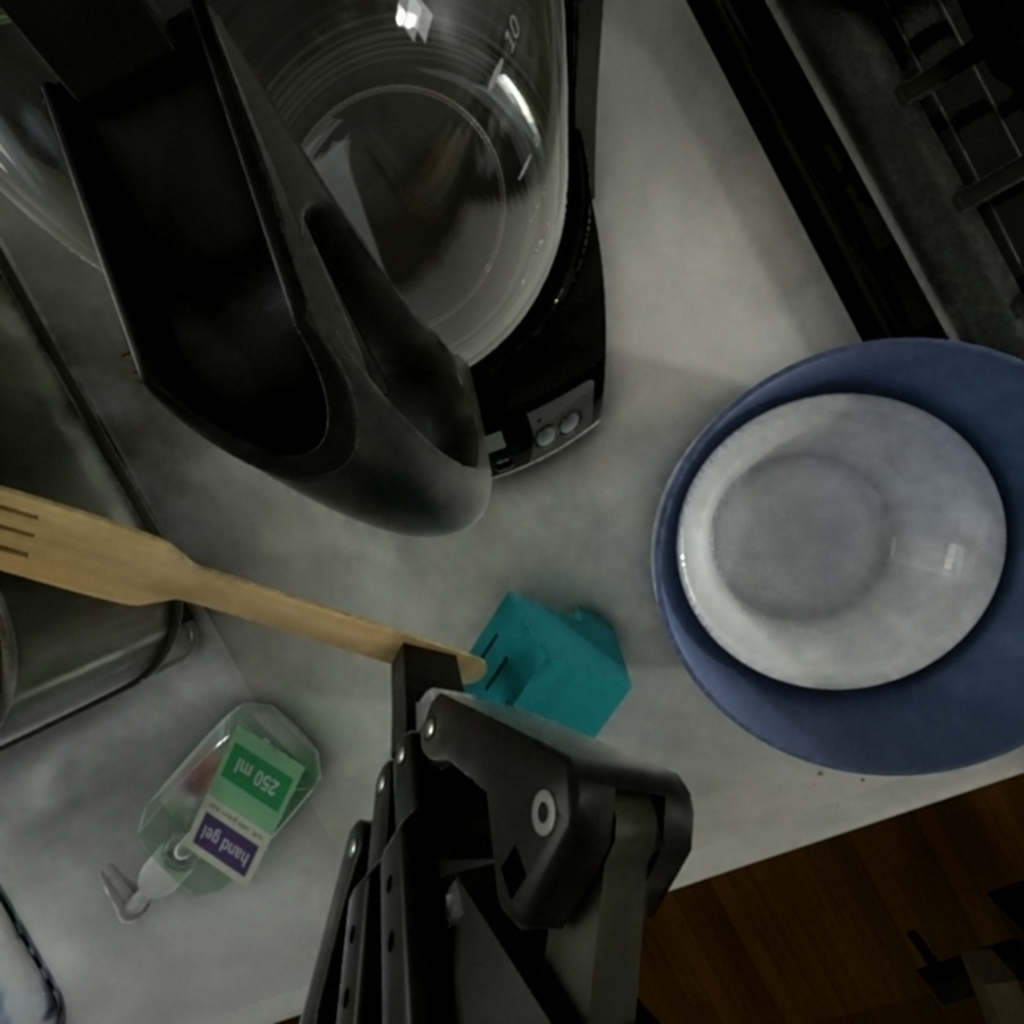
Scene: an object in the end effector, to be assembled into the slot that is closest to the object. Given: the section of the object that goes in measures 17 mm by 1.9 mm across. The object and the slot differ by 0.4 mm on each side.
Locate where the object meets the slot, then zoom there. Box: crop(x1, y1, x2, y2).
crop(290, 580, 520, 810)
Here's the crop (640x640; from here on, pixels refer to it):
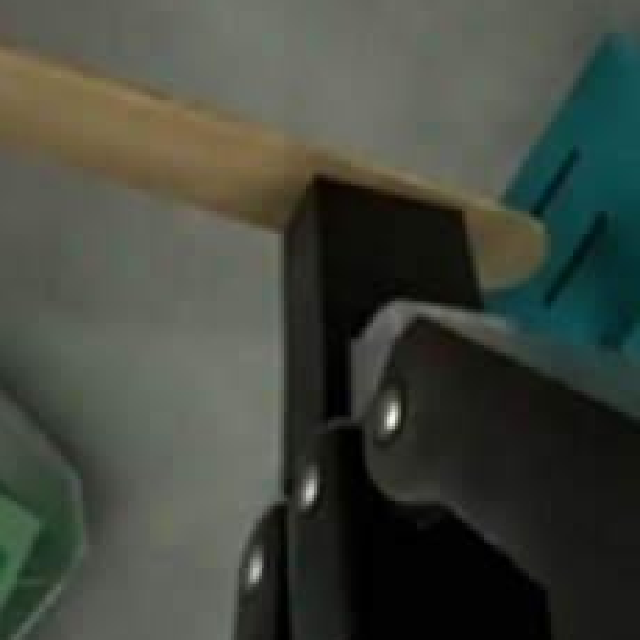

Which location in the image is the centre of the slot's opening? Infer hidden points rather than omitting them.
(574, 261)

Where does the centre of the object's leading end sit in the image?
(537, 265)

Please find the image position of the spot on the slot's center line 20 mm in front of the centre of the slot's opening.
(461, 227)

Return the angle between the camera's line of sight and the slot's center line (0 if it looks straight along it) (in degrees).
58°

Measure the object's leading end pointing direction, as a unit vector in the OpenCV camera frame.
[0.78, 0.43, 0.45]

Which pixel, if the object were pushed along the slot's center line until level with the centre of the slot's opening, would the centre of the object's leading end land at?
(569, 275)

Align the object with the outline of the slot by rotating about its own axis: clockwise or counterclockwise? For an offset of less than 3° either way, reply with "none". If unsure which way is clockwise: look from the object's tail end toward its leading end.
counterclockwise

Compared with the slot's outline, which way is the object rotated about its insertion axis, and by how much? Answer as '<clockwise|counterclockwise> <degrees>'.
clockwise 15

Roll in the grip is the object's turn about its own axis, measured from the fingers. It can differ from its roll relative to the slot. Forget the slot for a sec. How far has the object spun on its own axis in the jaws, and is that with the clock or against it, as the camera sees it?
8 degrees with the clock

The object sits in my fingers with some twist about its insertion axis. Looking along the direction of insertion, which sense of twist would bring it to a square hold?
Counterclockwise

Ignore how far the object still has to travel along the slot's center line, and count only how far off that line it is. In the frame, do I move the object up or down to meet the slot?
up

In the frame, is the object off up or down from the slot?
down

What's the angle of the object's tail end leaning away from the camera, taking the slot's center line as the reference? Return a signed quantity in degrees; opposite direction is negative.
-1

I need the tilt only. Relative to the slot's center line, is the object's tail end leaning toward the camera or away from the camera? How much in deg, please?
toward, 1°
